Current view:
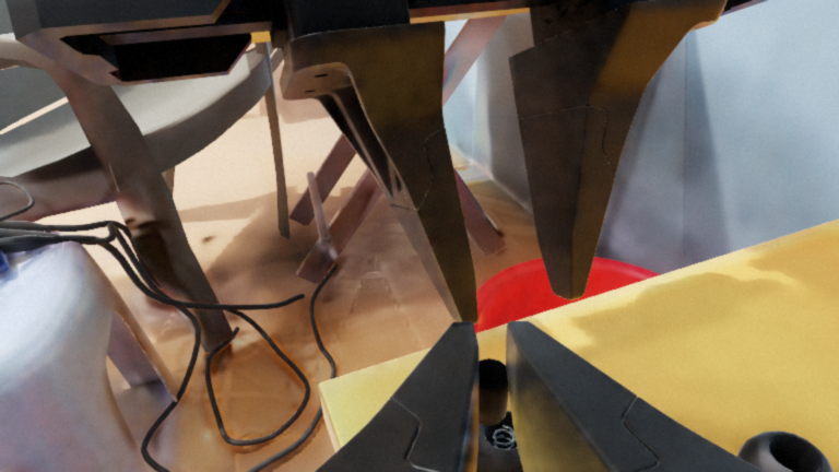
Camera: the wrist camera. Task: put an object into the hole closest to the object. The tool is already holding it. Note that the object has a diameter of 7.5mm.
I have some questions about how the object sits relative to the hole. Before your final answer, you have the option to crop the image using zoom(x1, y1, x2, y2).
zoom(400, 312, 560, 472)
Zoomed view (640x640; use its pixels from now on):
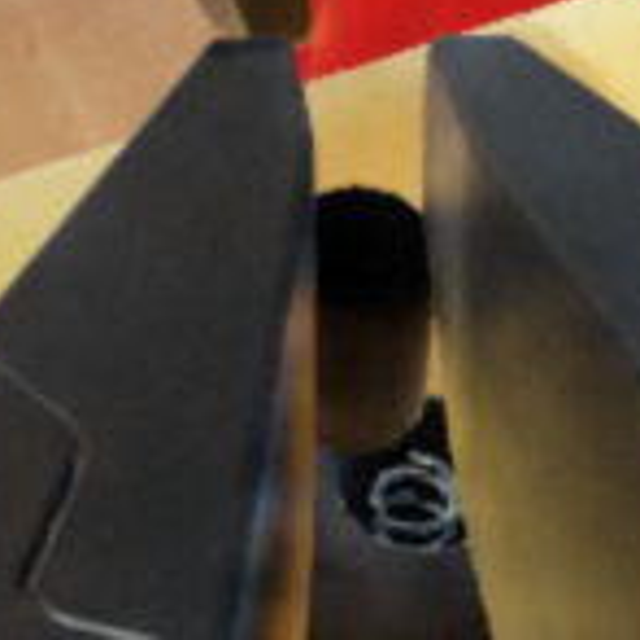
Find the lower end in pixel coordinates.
(351, 391)
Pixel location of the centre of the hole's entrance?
(418, 473)
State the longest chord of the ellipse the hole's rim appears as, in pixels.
171 px
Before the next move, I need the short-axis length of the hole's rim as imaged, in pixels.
137 px
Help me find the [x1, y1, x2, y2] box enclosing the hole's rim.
[334, 405, 503, 546]
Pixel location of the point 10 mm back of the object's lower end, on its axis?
(359, 277)
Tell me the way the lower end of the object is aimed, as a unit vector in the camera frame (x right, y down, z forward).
[0.04, 0.76, 0.65]
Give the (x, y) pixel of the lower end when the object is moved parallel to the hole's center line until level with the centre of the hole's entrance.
(347, 492)
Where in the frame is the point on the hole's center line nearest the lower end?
(425, 372)
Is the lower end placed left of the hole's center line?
Yes
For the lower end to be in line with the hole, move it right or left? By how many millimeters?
Right, 3.7 mm
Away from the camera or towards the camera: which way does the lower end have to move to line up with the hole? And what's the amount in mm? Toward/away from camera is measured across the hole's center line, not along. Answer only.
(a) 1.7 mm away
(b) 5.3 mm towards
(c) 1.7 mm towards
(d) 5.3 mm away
a
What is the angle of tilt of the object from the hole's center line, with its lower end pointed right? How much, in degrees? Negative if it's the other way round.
-1.2
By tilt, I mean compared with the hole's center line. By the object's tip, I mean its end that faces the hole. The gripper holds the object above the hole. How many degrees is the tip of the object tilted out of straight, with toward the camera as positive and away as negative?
-8.6°
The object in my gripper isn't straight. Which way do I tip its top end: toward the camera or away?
Away from the camera.
